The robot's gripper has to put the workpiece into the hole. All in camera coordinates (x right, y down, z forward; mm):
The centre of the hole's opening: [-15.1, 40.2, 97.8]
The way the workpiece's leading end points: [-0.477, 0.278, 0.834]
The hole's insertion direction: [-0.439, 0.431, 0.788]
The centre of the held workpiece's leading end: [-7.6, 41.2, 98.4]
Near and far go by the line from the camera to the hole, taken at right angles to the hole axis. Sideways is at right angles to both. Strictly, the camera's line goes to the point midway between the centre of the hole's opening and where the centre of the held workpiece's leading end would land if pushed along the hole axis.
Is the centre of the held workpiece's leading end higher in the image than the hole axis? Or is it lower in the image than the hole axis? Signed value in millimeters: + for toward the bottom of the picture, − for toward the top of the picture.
+2.8
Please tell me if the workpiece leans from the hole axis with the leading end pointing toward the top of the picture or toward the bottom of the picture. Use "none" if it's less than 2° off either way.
Up
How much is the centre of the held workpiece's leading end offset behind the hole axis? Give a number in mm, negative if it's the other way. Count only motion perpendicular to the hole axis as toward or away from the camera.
+6.7
